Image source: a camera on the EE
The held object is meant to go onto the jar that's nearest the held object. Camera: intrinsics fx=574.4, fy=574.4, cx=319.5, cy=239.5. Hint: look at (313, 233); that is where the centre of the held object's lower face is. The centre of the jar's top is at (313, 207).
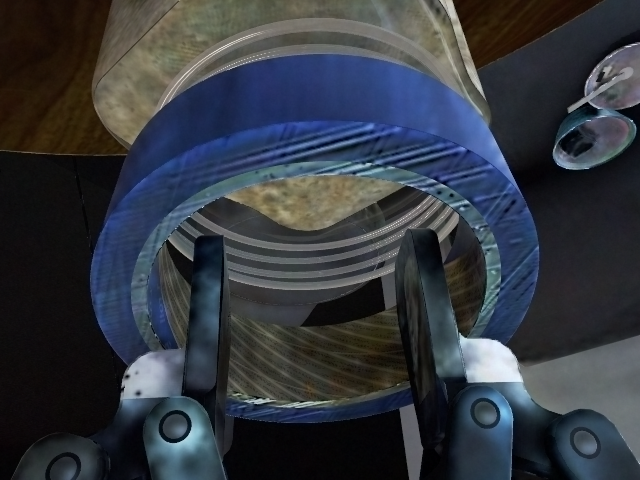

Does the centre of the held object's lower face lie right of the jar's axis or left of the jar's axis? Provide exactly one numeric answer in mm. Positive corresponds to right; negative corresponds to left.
0
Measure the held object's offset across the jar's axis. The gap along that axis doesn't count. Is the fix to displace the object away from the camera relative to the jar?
Yes
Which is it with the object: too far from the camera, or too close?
Too close to the camera, 4 mm.
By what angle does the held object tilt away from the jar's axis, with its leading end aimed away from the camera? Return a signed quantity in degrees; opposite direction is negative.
11
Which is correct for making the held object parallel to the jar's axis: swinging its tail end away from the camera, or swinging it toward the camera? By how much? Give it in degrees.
away, 11°
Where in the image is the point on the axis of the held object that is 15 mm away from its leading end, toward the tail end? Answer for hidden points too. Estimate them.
(317, 276)
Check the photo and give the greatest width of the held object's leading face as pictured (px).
391 px
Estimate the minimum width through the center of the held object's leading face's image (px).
293 px
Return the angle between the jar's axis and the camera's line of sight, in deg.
51°
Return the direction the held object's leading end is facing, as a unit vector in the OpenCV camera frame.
[-0.06, -0.68, 0.73]
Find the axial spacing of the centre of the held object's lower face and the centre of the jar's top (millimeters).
12 mm
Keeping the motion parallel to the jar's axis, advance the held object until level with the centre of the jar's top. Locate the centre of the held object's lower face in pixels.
(311, 198)
